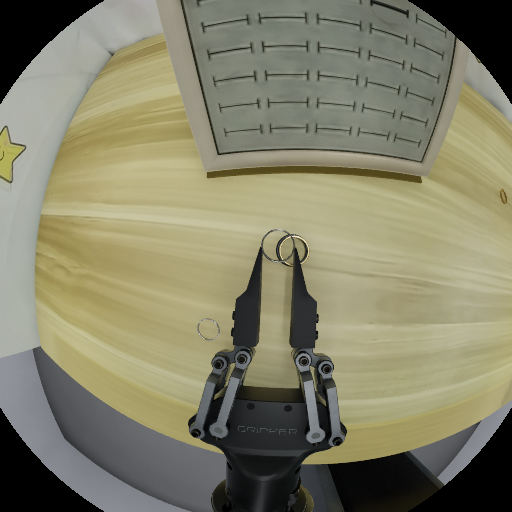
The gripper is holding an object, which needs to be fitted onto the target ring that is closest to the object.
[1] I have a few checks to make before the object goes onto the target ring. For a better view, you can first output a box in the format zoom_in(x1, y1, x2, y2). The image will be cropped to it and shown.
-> zoom_in(210, 190, 310, 290)
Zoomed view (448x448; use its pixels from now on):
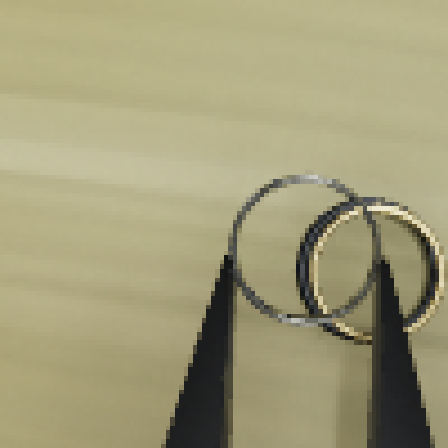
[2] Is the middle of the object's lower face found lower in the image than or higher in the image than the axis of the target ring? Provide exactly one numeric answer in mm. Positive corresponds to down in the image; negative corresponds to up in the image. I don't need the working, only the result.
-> -2.7
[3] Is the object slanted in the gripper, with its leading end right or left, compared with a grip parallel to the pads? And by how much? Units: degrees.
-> Can't tell exactly from this view: probably between 15 degrees left and 45 degrees right. I'd look again from closer, or from another side.
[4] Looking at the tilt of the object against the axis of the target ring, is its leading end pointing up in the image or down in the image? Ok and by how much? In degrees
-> Can't tell exactly from this view: probably between 35 degrees up and 31 degrees down. I'd look again from closer, or from another side.
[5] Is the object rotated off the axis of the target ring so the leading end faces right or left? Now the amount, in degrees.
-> Can't tell exactly from this view: probably between 9 degrees left and 58 degrees right. A closer look or another angle would help.
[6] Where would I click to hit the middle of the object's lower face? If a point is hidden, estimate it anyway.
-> (305, 248)
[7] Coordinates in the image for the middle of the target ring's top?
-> (378, 272)
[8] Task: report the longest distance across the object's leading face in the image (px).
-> 151 px
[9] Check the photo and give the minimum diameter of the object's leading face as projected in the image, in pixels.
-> 148 px
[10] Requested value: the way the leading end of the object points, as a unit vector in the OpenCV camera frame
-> [0.11, -0.22, 0.97]
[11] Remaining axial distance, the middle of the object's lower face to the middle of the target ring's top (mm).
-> Unclear when looking along the axis: probably 1 to 16 mm. A side view would help.
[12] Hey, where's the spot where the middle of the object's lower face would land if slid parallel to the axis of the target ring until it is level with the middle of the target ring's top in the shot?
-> (304, 255)
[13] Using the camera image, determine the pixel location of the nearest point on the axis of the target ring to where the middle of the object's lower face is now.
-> (388, 267)
